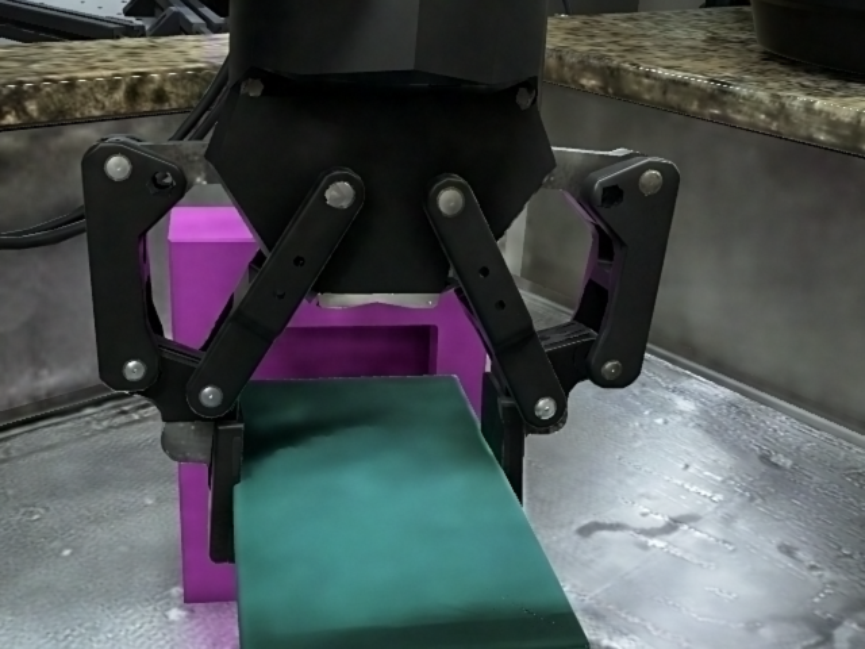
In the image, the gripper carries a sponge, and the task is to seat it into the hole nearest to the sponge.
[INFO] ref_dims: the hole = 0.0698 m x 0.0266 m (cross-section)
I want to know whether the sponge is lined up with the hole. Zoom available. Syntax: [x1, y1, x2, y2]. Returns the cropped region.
[50, 129, 570, 649]
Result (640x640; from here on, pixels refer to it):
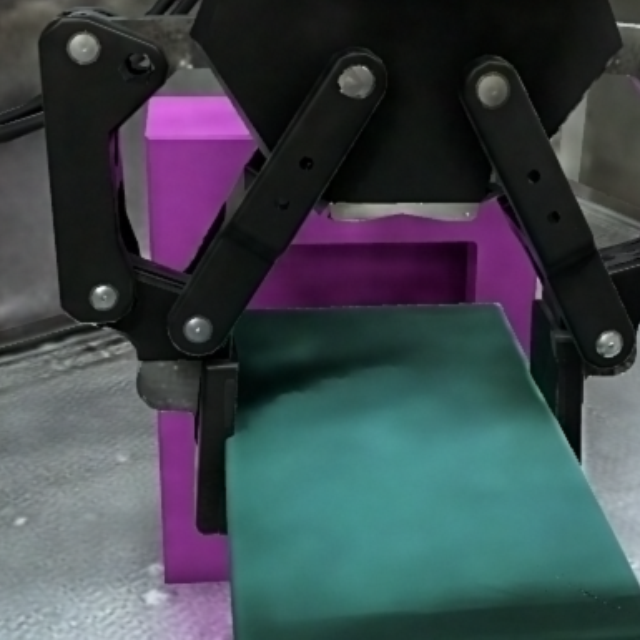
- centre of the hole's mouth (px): [348, 288]
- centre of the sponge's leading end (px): [363, 349]
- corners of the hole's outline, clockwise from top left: [213, 245], [479, 239], [473, 328], [215, 337]
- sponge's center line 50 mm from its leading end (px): [389, 456]
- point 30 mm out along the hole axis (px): [361, 340]
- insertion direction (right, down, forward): [-0.19, -0.40, 0.90]
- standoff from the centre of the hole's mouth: 25.3 mm
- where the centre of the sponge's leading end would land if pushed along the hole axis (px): [352, 305]
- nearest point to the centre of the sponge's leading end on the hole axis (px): [358, 331]
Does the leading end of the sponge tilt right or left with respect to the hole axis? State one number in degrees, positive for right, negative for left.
0
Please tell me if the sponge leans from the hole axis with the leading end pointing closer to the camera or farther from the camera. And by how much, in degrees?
farther, 1°
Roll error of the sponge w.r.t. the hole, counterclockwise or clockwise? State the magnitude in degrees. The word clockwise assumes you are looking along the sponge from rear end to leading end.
0°
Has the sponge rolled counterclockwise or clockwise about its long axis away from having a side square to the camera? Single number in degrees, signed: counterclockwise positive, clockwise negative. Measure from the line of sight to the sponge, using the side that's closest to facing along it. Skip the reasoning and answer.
-13
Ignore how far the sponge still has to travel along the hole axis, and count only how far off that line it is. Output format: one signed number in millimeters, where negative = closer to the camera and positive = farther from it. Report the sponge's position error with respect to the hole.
5.2
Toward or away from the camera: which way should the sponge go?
Toward the camera
